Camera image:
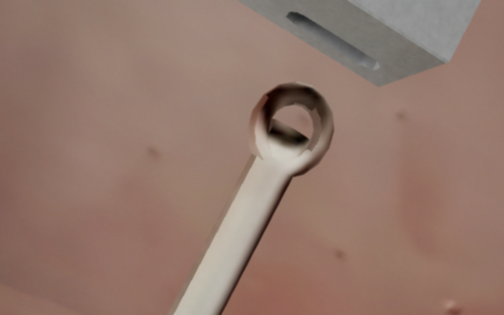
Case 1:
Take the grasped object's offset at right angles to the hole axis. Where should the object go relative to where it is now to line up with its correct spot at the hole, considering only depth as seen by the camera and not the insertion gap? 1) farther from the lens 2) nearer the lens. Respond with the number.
2
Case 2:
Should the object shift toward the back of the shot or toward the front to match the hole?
Toward the front
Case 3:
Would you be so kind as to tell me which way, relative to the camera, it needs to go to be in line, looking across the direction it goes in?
Toward the camera
